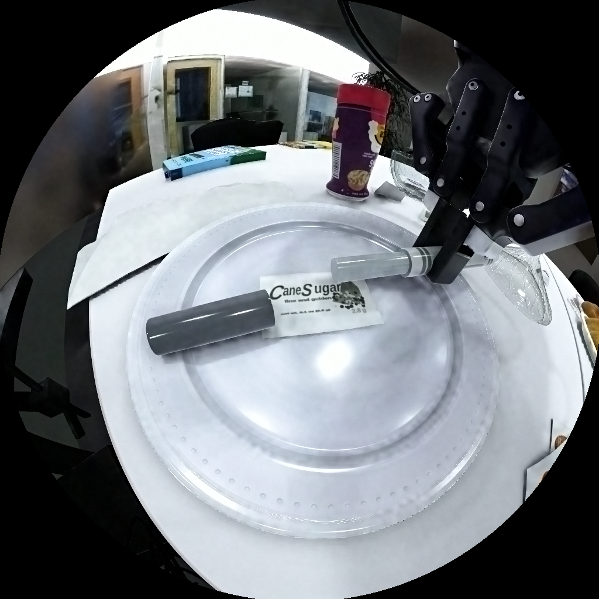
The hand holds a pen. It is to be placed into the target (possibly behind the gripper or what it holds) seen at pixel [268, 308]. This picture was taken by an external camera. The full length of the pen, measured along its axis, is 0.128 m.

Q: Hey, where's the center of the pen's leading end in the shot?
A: (334, 270)
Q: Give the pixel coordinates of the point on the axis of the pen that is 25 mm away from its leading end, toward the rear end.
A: (384, 264)
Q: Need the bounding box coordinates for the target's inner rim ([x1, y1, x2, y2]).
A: [263, 290, 274, 325]
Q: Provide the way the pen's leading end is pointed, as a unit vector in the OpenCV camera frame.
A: [-0.98, 0.15, -0.12]
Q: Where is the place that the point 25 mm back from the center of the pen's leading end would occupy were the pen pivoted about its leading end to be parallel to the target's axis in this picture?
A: (376, 262)
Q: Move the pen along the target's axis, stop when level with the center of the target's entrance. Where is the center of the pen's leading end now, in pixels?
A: (263, 285)
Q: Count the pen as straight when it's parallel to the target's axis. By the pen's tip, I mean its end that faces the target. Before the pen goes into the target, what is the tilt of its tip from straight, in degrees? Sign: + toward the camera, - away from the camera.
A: -14°
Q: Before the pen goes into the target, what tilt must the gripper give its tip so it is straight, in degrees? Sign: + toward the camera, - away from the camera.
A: +14°
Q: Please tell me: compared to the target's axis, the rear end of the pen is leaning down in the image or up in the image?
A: Down
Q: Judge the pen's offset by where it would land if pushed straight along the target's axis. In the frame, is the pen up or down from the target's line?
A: It's up from the line in the frame.
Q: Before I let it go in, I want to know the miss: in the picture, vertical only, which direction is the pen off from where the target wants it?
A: Up
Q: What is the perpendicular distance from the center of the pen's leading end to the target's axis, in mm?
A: 9
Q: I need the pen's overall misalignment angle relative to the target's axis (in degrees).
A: 14
